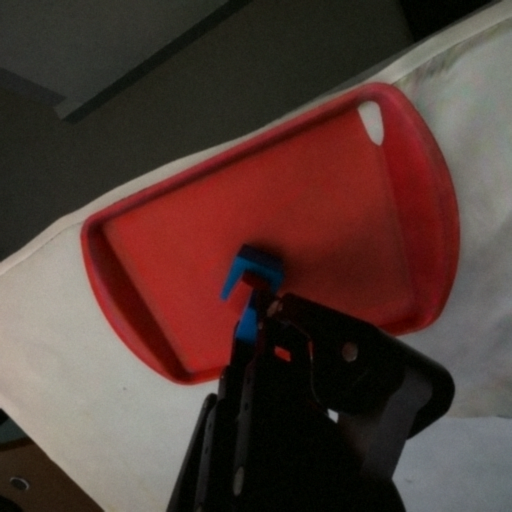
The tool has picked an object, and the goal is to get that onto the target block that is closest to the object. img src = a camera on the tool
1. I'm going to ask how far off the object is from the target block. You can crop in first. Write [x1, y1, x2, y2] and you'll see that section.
[220, 250, 350, 380]
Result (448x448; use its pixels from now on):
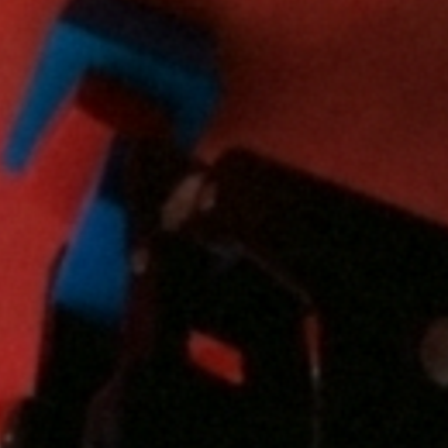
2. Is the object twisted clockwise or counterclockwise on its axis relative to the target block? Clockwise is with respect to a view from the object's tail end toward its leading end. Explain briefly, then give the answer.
Across its leading end, its midline runs from [92, 180] to [206, 226]
Matched to the target block, that would run from [97, 171] to [200, 235]
So it's rolled about 11° counterclockwise
Answer: Counterclockwise
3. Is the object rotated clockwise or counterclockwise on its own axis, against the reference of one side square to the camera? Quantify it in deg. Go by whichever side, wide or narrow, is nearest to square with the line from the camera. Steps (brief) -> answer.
Across its leading end, its midline runs from [92, 180] to [206, 226]
Square to the camera, that would run from [88, 194] to [210, 212]
So it's rolled about 15° clockwise
Answer: 15° clockwise
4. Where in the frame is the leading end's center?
[149, 203]
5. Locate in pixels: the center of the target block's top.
[93, 180]
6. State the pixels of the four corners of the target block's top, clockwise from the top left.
[73, 103], [177, 167], [111, 252], [12, 193]
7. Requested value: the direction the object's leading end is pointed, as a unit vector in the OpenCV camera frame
[0.11, -0.29, 0.95]
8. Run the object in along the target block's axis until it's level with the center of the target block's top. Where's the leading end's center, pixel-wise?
[150, 196]
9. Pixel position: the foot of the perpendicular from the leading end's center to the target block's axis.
[91, 187]
